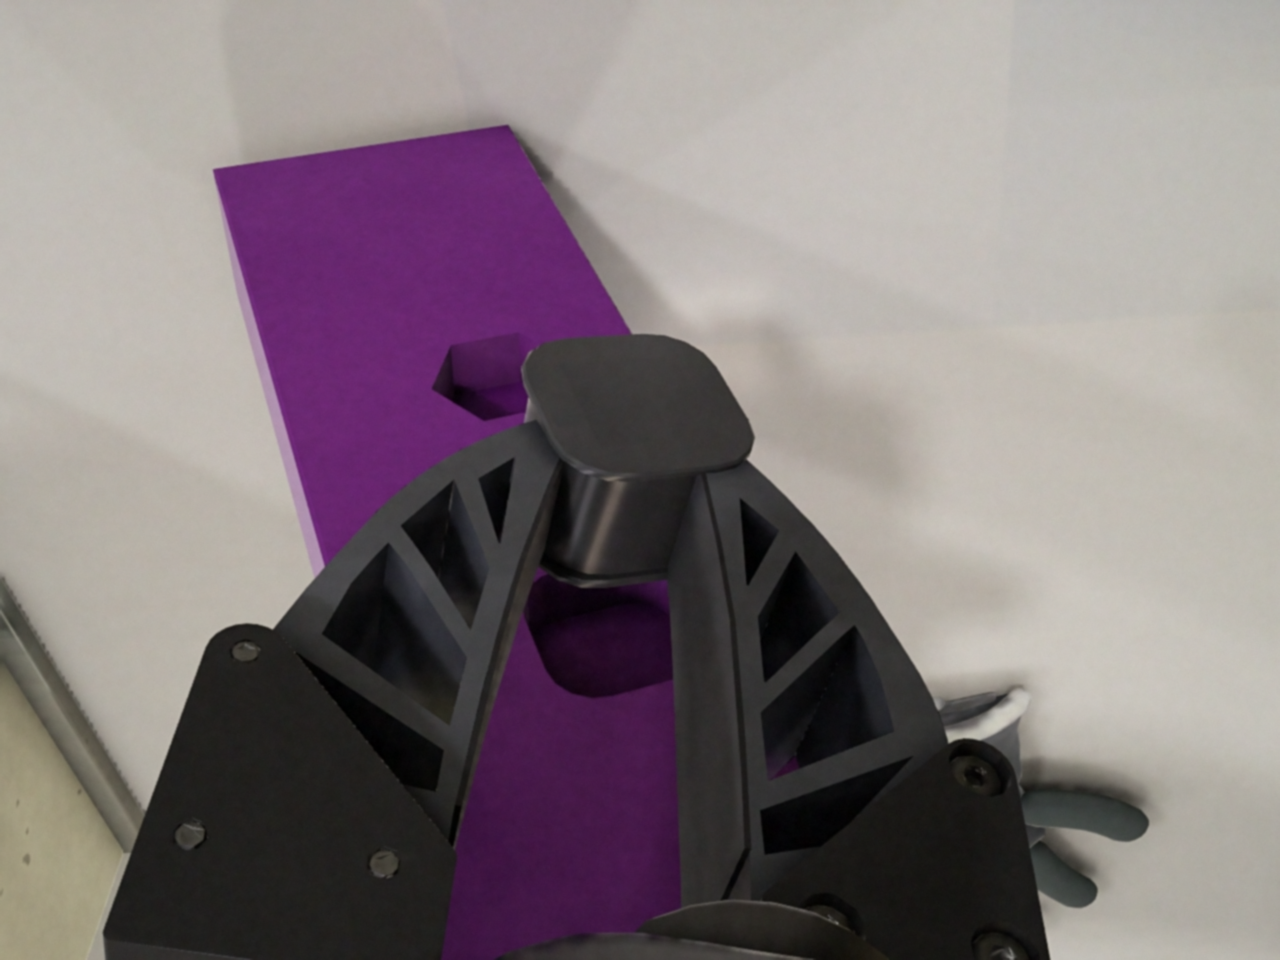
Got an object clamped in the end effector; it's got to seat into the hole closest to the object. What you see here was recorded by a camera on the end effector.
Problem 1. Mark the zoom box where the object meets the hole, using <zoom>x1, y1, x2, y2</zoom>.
<zoom>250, 200, 1010, 960</zoom>
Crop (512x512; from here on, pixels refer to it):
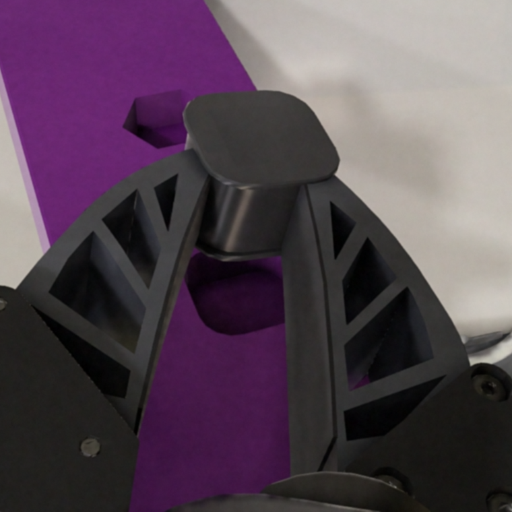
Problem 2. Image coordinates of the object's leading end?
[241, 214]
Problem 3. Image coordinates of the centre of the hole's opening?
[247, 284]
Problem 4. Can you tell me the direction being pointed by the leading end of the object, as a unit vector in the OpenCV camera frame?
[-0.20, 0.73, 0.65]
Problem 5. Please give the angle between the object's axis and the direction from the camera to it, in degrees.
47
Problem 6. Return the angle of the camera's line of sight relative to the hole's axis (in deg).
41
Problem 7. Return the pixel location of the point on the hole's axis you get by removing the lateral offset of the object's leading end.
[251, 172]
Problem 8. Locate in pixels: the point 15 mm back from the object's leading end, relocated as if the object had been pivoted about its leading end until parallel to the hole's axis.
[242, 158]
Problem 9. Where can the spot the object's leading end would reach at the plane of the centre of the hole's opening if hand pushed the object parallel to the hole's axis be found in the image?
[238, 325]
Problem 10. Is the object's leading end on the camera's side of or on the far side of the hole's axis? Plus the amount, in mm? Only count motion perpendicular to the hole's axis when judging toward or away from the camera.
12.6 mm to the camera's side
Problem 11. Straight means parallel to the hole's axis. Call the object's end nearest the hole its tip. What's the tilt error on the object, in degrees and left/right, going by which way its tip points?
10° left
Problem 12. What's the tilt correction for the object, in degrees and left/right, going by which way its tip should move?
10° right
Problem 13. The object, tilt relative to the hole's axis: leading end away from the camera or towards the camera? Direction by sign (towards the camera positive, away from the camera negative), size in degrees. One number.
1
